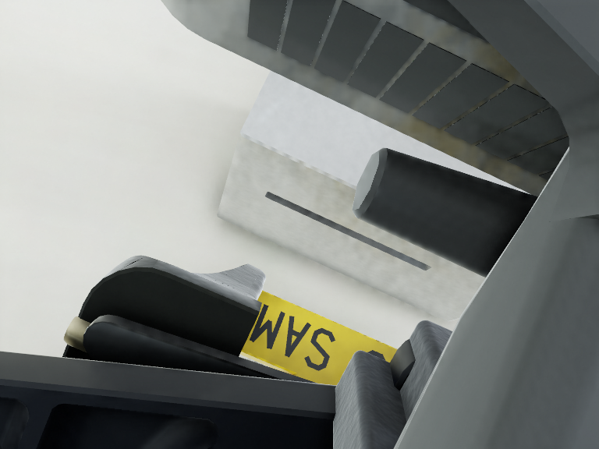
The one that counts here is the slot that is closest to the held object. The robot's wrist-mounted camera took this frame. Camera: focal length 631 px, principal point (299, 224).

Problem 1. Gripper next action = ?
Swing the held object's back end 6.9° to the far side, pivoting on its leading end. Move the held object 7.5 mm left and 0.7 mm to the far side. Then slide it straight in.
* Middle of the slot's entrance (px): (348, 231)
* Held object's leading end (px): (340, 326)
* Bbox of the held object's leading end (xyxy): [255, 287, 426, 364]
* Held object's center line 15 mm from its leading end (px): (322, 379)
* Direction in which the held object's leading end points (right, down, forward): [0.34, -0.83, 0.44]
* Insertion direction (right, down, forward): [0.37, -0.87, 0.33]
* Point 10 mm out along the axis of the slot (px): (335, 263)
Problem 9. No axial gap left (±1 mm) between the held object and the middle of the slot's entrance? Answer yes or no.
No
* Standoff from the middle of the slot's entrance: 26.1 mm
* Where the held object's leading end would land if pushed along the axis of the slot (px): (373, 240)
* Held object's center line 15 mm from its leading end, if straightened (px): (320, 380)
